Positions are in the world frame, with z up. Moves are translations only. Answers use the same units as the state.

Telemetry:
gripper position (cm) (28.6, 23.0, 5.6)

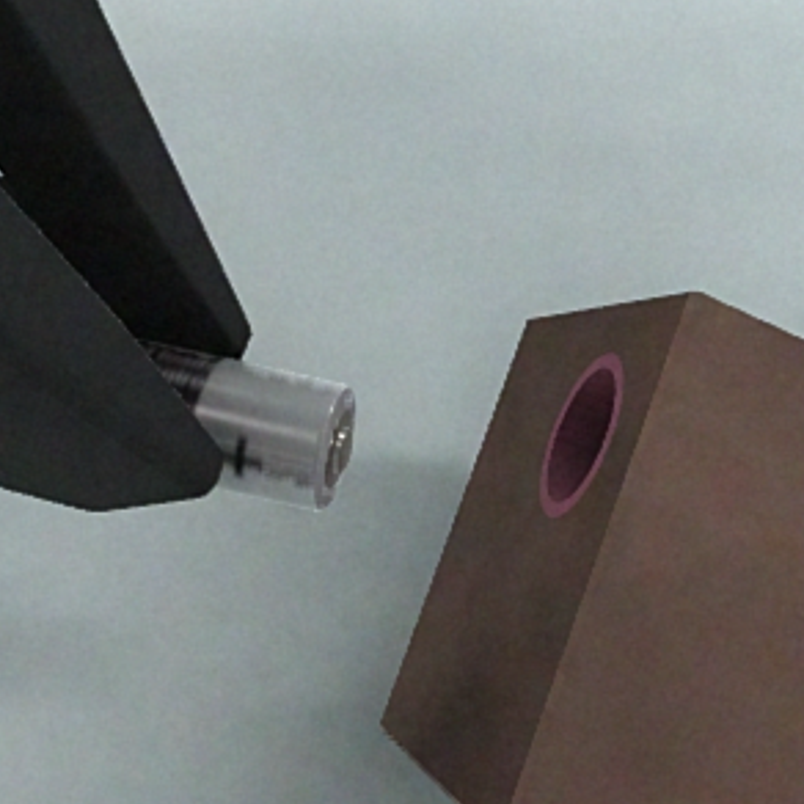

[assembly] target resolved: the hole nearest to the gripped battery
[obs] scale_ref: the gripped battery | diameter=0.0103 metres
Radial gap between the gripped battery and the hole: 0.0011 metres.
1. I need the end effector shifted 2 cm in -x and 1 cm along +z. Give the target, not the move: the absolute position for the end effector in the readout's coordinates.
(26.6, 23.0, 6.6)
